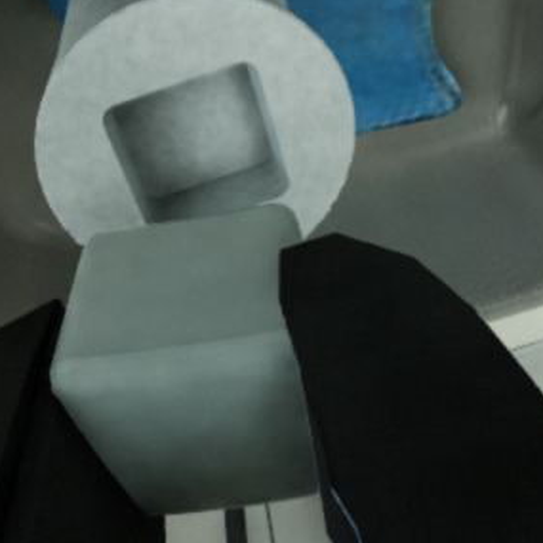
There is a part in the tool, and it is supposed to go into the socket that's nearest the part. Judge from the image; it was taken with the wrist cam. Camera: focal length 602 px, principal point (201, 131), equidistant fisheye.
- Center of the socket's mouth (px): (200, 154)
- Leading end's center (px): (205, 294)
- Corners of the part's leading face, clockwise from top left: (83, 229), (290, 193), (311, 346), (135, 373)
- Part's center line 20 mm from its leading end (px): (208, 418)
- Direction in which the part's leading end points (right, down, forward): [-0.01, -0.39, 0.92]
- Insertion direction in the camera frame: [-0.13, -0.40, 0.91]
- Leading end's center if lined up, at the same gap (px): (236, 278)
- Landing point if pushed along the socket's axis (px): (178, 166)

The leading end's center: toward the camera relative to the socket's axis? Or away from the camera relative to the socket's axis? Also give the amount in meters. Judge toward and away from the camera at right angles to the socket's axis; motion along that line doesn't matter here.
Away, 0.001 m

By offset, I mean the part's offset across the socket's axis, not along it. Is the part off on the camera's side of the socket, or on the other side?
the other side

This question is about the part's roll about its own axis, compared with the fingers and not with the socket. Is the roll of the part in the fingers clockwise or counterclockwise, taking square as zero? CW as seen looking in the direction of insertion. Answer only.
Clockwise

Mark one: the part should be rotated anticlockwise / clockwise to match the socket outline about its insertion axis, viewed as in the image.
anticlockwise

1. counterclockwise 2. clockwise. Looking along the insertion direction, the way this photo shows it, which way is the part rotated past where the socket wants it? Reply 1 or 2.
2

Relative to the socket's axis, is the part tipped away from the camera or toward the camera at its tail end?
Toward

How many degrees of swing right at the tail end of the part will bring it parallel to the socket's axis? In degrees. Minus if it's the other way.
6

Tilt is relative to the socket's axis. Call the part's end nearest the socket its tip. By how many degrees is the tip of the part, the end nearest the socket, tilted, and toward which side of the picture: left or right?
6° to the right
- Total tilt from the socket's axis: 7 degrees
